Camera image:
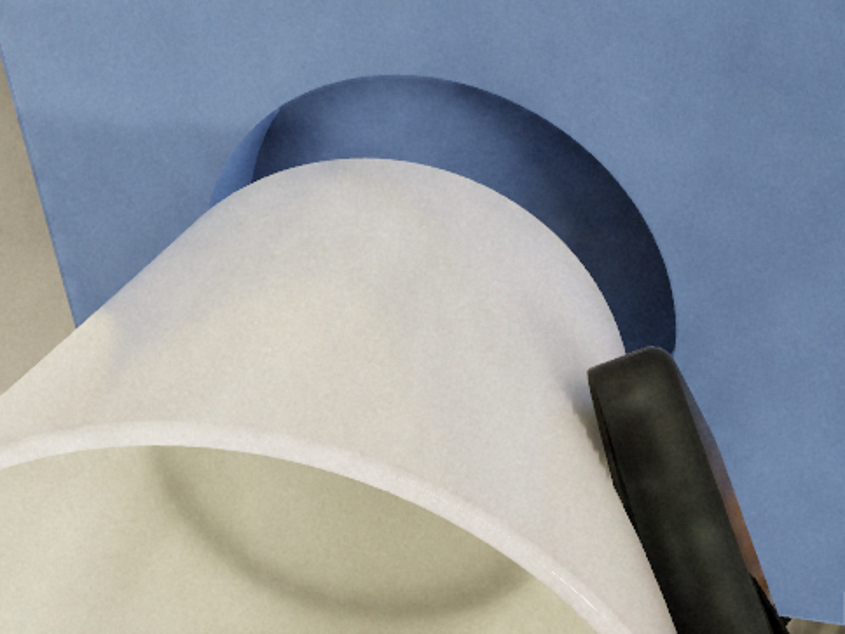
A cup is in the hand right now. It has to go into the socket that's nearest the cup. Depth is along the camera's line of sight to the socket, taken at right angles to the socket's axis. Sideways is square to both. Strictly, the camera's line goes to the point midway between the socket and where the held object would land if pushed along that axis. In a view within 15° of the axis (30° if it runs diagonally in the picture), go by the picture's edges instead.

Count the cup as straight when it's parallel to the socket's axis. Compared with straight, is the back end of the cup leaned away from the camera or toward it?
Toward the camera

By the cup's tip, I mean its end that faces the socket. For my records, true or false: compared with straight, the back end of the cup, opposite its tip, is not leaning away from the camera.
True

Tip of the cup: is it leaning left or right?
Left.

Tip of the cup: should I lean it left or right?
Right.

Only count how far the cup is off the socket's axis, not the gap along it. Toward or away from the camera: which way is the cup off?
Away from the camera
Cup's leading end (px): [374, 397]
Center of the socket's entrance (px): [424, 305]
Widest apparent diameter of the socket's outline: 496 px
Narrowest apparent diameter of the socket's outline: 398 px
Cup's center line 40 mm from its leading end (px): [319, 569]
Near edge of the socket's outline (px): [542, 116]
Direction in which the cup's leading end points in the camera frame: [0.16, -0.30, 0.94]
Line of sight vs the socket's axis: 36 degrees
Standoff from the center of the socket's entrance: 17.8 mm
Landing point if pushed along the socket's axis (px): [417, 327]
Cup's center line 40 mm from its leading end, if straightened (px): [241, 611]
